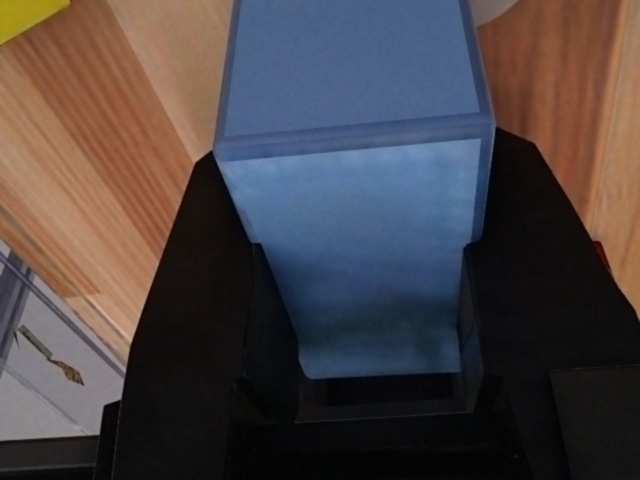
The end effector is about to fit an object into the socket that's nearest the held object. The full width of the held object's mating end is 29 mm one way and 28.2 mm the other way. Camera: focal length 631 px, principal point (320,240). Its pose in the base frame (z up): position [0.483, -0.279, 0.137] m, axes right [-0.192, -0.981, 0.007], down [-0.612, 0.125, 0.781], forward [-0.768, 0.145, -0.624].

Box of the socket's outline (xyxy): [303, 258, 471, 407]
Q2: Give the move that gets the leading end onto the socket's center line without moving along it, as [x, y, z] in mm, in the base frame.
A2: [0.0, 0.5, 1.3]
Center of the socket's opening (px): (380,328)
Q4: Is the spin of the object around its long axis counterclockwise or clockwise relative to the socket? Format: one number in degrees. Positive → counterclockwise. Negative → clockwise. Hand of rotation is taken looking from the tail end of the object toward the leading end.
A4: -1
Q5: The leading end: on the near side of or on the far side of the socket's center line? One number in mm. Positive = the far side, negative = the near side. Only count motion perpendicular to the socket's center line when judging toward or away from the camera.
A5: 1.2
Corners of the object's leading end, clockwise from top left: (308,247), (448,237), (466,374), (305,382)
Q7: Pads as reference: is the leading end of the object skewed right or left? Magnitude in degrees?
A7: 0 degrees
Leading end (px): (380,305)
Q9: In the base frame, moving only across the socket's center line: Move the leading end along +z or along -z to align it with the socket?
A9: +z
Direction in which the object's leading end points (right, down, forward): [0.14, 0.57, 0.81]
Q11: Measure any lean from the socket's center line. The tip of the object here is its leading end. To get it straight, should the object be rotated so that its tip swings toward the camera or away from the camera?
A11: Toward the camera
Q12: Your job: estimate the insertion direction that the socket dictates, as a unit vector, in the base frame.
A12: [-1.00, 0.06, 0.00]
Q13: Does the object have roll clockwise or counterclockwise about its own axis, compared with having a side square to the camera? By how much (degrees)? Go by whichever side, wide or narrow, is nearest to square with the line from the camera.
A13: Clockwise, 3 degrees
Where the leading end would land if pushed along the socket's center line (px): (382,322)
